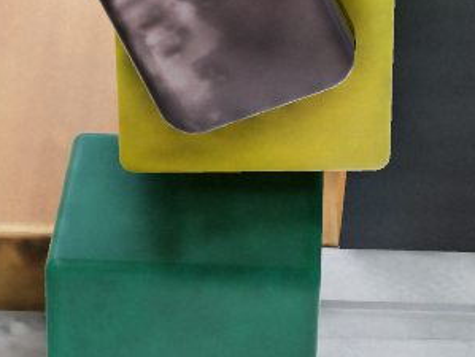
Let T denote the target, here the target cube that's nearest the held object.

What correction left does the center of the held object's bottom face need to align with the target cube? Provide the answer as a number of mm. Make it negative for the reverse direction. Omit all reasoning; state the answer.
7
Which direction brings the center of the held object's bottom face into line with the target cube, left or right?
Left
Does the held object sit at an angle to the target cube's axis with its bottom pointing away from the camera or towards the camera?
Away
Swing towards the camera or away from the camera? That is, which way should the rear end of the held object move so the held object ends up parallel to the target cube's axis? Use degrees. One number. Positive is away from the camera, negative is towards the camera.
2
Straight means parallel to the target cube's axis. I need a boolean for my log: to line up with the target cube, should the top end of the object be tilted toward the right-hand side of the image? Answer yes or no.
yes
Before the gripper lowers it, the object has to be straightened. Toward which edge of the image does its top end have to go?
Right
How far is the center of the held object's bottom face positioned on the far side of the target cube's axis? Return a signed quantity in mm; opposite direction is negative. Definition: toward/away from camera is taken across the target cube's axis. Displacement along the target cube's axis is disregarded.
12
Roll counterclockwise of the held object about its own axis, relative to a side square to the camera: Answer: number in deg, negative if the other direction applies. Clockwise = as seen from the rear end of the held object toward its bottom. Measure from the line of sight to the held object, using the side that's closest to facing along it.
0
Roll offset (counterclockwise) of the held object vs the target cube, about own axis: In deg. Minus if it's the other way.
2
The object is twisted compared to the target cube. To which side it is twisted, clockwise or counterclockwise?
Counterclockwise
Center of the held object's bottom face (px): (253, 107)
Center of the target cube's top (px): (192, 196)
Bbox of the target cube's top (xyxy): [45, 123, 325, 277]
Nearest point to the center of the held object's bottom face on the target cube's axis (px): (193, 157)
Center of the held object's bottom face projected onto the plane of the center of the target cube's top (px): (251, 145)
